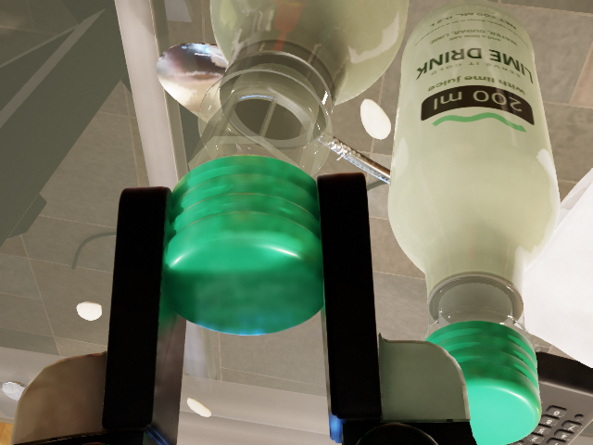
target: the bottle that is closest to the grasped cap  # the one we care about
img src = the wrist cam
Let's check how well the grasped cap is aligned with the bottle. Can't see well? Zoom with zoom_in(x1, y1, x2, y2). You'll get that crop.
zoom_in(160, 80, 390, 310)
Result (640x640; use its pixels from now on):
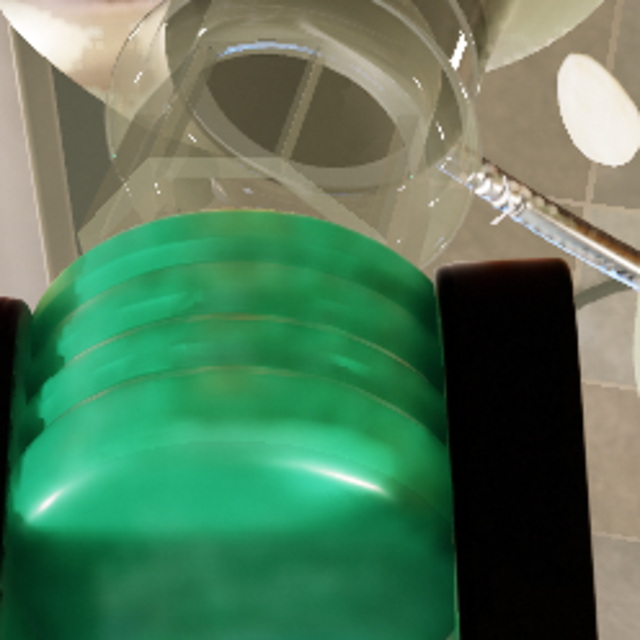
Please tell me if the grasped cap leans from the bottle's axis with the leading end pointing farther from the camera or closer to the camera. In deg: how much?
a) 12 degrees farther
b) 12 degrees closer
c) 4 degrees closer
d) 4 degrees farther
c
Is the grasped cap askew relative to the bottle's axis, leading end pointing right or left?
left
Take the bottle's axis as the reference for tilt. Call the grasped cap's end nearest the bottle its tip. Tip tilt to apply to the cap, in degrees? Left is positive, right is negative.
-12°
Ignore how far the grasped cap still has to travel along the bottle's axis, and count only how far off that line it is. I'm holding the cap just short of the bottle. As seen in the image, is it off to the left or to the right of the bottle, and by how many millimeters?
To the right, 1.9 mm
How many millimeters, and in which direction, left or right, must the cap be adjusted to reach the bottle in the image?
1.9 mm, left
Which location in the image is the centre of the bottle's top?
x=239, y=288
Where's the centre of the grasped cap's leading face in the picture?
x=248, y=360
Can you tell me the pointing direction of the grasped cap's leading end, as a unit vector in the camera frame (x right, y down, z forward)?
[-0.02, -0.76, 0.65]
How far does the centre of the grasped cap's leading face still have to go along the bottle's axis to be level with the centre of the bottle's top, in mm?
6.4 mm
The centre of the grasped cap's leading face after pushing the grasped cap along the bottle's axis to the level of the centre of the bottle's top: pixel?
x=271, y=292
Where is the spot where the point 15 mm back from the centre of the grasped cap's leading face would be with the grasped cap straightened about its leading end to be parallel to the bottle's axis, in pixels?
x=186, y=543
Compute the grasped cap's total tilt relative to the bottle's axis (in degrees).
13 degrees
